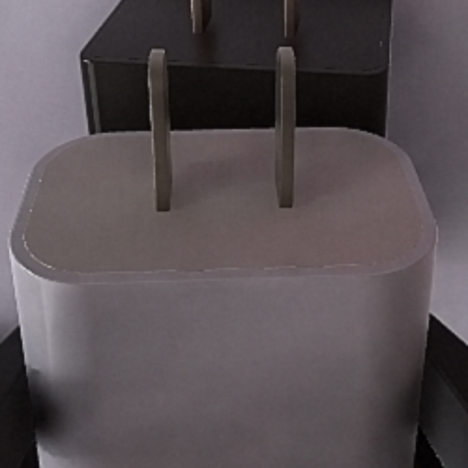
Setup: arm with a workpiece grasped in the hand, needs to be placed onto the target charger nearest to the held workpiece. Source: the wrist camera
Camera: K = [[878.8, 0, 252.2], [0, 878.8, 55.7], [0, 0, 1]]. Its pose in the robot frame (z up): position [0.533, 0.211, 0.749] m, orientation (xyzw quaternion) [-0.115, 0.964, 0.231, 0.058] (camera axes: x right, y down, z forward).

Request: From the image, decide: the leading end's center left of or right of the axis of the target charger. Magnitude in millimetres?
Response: 0.3 mm right
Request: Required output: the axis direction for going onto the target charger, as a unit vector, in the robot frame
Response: [0.00, 0.00, -1.00]
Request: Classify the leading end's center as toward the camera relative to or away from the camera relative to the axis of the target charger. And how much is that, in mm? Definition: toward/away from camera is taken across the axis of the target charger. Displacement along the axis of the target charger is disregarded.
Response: 0.3 mm toward
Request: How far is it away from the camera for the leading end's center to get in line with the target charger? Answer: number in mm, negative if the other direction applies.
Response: +0.3
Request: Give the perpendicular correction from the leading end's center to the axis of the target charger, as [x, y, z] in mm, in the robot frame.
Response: [0.3, 0.3, 0.0]
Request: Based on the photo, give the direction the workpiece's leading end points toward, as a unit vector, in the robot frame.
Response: [0.20, 0.06, -0.98]
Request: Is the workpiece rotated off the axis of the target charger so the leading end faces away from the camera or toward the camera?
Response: Away
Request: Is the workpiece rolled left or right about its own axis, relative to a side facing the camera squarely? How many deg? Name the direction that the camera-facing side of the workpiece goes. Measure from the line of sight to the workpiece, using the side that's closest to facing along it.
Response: 0.6° right
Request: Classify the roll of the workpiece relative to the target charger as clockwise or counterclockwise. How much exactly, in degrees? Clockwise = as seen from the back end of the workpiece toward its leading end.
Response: 0.8° clockwise
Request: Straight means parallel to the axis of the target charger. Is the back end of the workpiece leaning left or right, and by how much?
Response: Right, 11.6°
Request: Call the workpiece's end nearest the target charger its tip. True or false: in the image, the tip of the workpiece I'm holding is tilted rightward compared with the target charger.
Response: False
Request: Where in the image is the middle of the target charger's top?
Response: (232, 234)
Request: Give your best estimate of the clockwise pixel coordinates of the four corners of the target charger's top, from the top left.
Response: (78, 58), (384, 77), (366, 388), (112, 358)
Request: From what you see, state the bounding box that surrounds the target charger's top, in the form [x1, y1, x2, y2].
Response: [78, 58, 384, 388]
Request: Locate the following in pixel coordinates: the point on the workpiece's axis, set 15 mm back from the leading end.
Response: (226, 351)
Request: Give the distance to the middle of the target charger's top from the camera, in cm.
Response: 12.5 cm
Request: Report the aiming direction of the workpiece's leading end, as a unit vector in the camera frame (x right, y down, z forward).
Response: [-0.05, -0.42, 0.91]
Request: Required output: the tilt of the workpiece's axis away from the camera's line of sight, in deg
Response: 38.3
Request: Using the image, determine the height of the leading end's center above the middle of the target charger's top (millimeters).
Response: 7.6
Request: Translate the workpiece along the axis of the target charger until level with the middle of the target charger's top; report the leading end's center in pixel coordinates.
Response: (234, 233)
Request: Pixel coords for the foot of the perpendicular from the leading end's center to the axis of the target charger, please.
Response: (221, 270)
